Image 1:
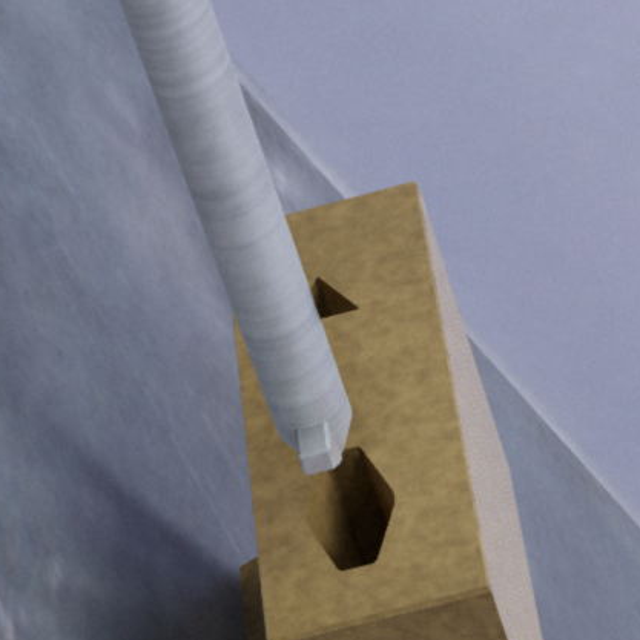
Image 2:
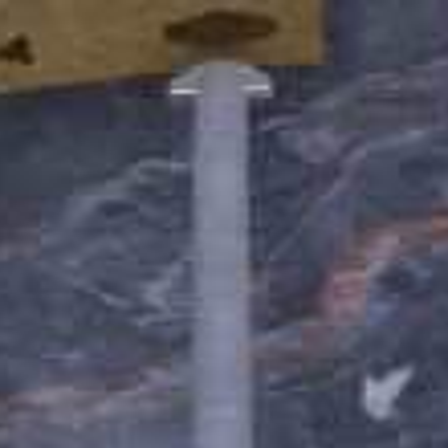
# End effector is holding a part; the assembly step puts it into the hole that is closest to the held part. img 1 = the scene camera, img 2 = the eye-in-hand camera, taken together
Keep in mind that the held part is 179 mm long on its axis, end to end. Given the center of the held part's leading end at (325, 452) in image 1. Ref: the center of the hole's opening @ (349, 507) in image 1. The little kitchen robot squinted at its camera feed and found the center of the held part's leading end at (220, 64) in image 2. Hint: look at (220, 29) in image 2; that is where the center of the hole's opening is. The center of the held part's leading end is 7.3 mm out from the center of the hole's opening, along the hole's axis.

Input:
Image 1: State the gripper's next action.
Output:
It's lined up and straight, so slide it straight in.
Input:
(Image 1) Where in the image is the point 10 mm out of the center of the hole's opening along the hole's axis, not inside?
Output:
(321, 431)
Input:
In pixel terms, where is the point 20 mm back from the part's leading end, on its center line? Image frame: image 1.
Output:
(267, 289)
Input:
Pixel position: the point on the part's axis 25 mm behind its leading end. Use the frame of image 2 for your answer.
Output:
(220, 193)
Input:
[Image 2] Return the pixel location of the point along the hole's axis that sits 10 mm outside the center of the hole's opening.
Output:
(221, 76)
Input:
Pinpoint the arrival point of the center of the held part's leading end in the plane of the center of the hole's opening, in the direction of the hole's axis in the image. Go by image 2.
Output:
(219, 31)
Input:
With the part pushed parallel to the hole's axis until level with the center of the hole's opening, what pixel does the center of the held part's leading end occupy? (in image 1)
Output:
(345, 507)
